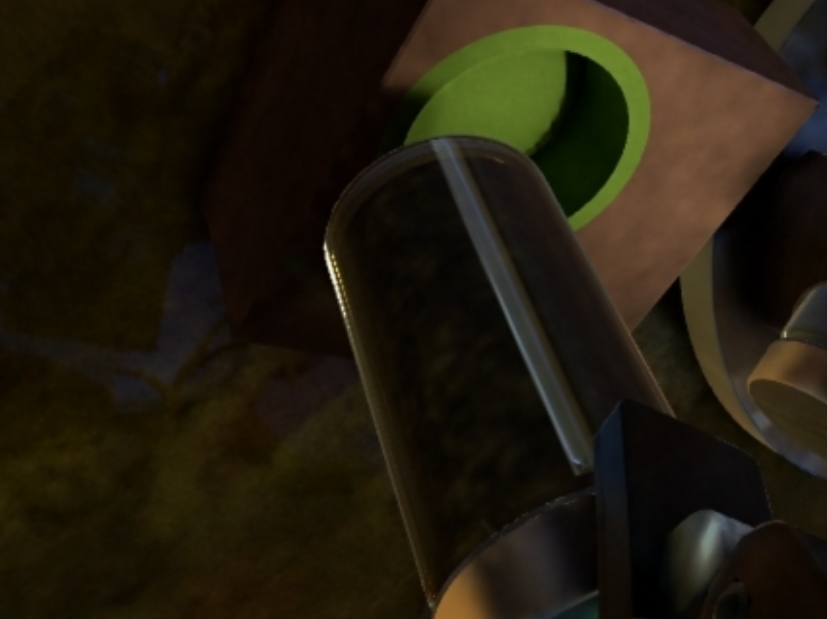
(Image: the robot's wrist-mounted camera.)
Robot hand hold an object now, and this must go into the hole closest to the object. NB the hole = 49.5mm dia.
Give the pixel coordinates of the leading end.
[436, 222]

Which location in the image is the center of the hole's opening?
[517, 152]

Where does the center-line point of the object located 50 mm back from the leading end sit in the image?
[521, 423]

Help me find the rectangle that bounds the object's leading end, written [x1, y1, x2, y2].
[325, 130, 542, 303]

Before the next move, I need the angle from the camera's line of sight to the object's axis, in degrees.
43 degrees

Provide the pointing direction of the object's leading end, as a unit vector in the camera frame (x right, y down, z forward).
[-0.32, -0.67, 0.67]

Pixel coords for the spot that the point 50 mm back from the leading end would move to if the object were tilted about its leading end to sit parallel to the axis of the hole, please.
[523, 425]

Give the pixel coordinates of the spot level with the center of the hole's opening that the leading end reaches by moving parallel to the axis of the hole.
[412, 164]

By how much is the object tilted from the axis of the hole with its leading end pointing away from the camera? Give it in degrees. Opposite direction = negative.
1

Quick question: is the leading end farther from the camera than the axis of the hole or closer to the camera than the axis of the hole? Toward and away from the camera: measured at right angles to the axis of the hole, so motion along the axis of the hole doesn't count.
closer
